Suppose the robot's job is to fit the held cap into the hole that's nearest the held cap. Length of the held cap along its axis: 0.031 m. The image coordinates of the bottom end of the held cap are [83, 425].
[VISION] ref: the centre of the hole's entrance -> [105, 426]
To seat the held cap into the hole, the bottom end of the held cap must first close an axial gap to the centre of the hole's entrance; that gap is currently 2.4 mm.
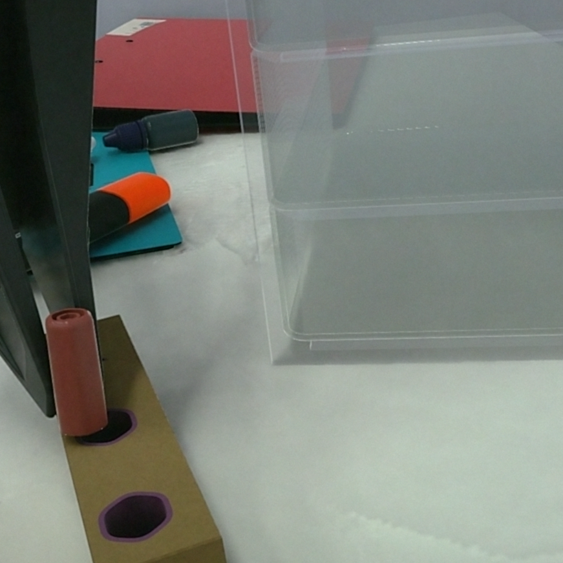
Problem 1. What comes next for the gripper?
Tilt the held cap's back end 5.5° to the left and 7.6° nearer to the camera, pivoting on its lower end. Shift the held cap 5.3 mm to the right. Then guide it straight in.

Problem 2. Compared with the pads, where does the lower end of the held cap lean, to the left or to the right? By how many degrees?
Left, 0.7°

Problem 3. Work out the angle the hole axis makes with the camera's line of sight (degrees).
56.2°

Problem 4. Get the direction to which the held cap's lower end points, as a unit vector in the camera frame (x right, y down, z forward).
[0.05, 0.95, 0.31]

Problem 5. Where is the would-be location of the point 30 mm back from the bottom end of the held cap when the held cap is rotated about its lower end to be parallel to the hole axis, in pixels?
[58, 325]

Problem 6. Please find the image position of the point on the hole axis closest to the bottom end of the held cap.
[103, 419]
